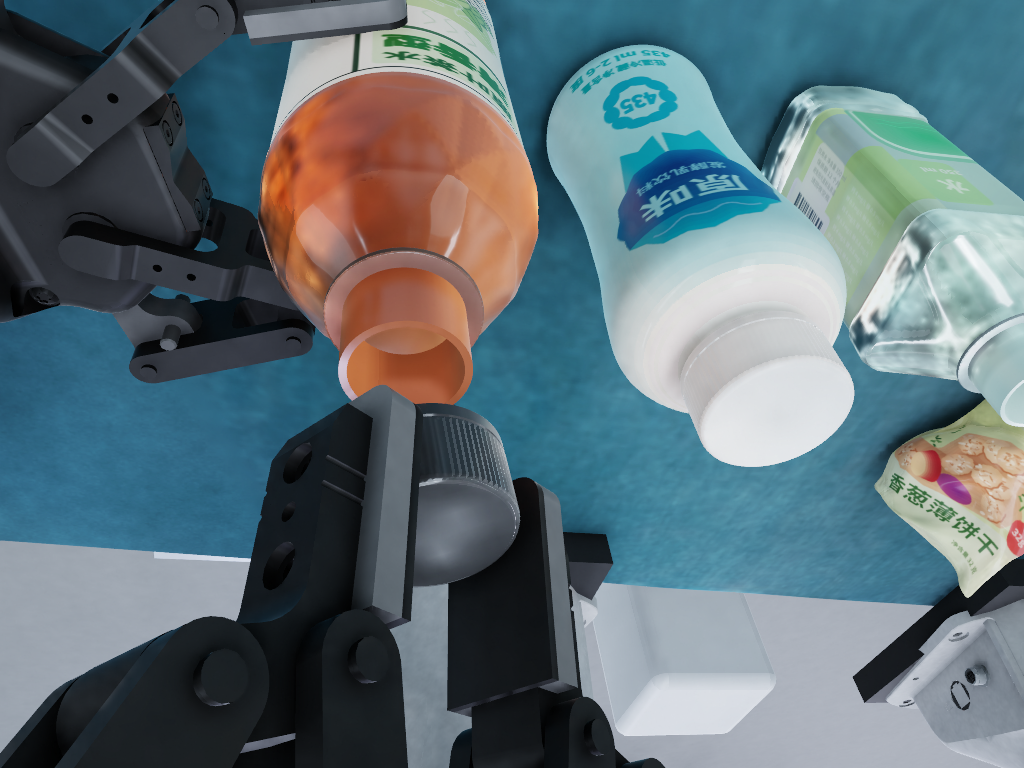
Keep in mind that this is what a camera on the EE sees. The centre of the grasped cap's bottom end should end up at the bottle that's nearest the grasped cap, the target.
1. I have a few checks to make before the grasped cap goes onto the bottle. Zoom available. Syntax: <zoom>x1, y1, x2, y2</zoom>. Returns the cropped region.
<zoom>260, 260, 580, 580</zoom>
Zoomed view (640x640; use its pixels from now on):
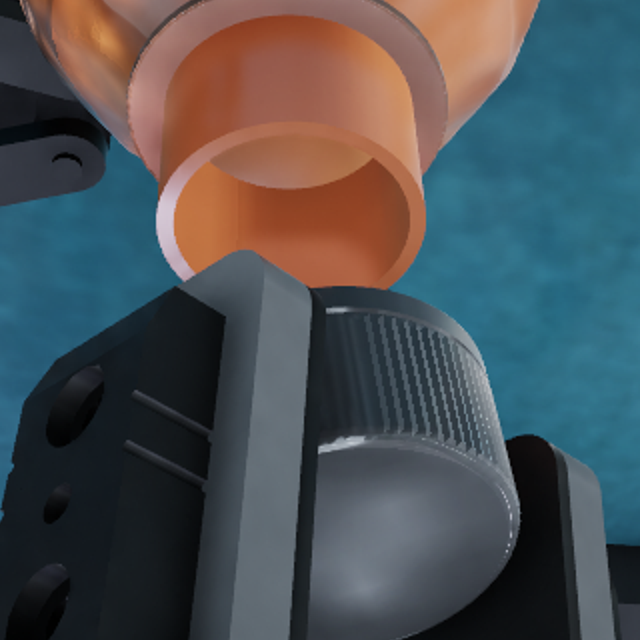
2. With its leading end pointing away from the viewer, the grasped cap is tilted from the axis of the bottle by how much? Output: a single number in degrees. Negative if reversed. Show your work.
Leading end at [324, 404]
10 mm back along its center line: [337, 490]
If it were straight, that would be at [328, 493]
The difference has a component of 1.8 px toward the viewer
At about 7.15 px/mm, that's 1.8 / 7.15 = 0.3 mm
Its tail end leans asin(0.3 / 10) = 2° that way, so its leading end points away from the viewer
So: 2
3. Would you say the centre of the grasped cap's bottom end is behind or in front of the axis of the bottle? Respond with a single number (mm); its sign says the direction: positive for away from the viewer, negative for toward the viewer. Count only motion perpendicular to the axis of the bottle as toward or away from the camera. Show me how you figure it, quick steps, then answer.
Leading end at [324, 404], bottle at [293, 226]
Gap along the axis ≈ 14.6 mm
Pushed straight on, it lands at [319, 291]
Its miss has a component of 65.3 px away from the viewer
Scale that way ≈ 7.53 px/mm
Offset = 65.3 / 7.53 = 8.7 mm
So: 8.7
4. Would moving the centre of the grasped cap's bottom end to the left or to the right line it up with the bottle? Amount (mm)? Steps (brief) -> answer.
Leading end at [324, 404], bottle at [293, 226]
Gap along the axis ≈ 14.6 mm
Pushed straight on, it lands at [319, 291]
Its miss has a component of 23.7 px to the right
Scale that way ≈ 10.53 px/mm
Offset = 23.7 / 10.53 = 2.3 mm
So: left, 2.3 mm
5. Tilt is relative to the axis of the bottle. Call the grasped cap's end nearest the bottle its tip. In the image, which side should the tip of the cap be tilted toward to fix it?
Right
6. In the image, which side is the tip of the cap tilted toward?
Left
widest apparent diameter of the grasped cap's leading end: 332 px
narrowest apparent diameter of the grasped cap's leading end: 221 px
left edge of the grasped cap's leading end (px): [156, 423]
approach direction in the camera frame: [-0.12, -0.69, 0.72]
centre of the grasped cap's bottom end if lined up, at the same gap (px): [296, 340]
